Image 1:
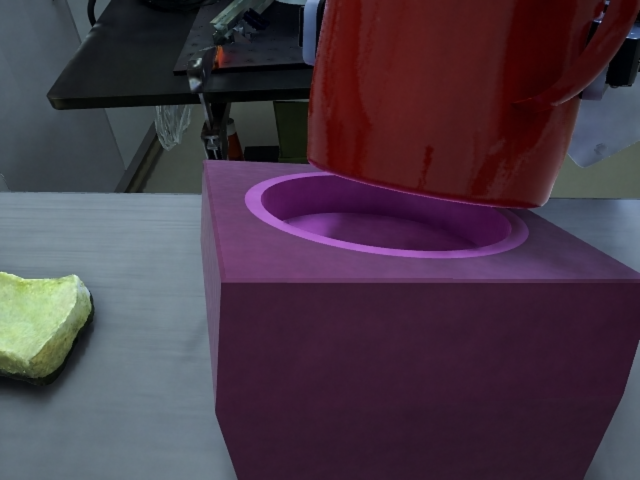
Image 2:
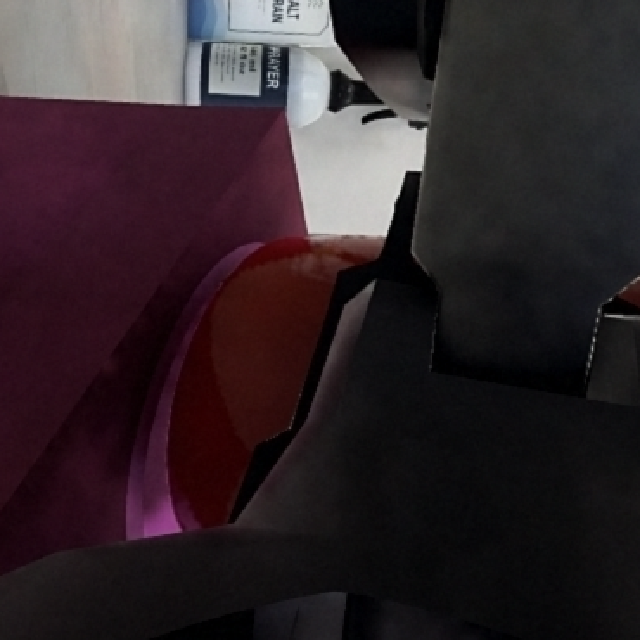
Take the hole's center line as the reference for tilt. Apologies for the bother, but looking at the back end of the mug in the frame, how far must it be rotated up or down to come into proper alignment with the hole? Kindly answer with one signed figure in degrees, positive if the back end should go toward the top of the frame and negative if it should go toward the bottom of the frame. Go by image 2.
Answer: +2.1°
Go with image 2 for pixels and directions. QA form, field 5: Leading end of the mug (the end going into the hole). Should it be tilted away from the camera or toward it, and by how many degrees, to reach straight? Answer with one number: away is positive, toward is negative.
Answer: -7.5°
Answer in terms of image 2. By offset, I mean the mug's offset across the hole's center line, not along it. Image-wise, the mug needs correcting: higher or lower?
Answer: Lower
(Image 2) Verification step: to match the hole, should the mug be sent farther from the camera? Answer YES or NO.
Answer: YES
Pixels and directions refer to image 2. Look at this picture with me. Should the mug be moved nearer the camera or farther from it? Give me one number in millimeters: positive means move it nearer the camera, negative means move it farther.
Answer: -7.5 mm
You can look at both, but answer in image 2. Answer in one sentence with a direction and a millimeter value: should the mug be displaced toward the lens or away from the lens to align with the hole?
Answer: It should be displaced 7.5 mm away from the lens.
